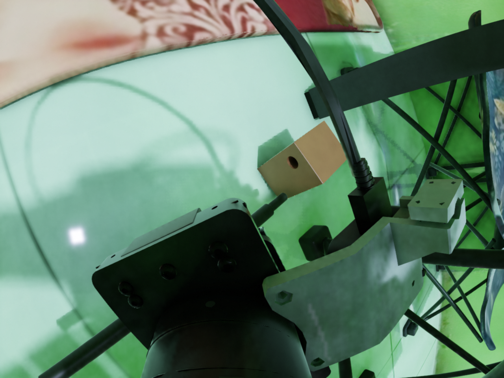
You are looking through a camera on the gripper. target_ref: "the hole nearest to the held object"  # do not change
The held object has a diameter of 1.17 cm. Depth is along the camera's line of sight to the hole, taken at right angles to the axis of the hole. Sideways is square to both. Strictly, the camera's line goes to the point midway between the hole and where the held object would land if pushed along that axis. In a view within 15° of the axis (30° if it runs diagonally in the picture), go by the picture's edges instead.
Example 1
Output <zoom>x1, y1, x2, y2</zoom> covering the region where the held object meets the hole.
<zoom>240, 130, 350, 240</zoom>
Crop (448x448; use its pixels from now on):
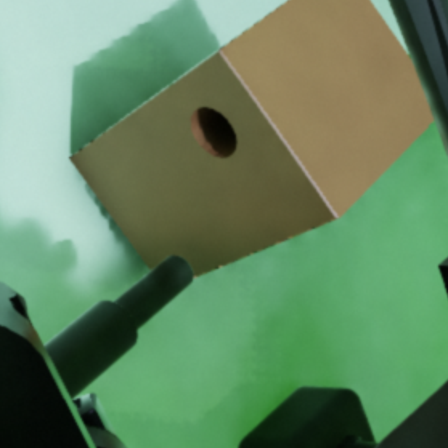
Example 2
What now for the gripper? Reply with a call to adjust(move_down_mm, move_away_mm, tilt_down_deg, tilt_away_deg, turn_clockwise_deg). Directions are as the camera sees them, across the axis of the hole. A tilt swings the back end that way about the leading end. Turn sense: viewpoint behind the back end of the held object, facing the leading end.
adjust(-18.2, -10.6, 1, 6, 0)
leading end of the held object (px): [181, 268]
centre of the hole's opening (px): [213, 132]
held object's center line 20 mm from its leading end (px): [124, 316]
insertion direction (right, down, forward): [0.69, -0.54, 0.49]
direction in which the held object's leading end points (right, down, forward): [0.66, -0.48, 0.58]
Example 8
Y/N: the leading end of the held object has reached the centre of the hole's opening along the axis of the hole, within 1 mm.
no
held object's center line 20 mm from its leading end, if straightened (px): [121, 321]
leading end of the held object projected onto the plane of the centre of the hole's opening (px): [242, 213]
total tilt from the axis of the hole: 6°
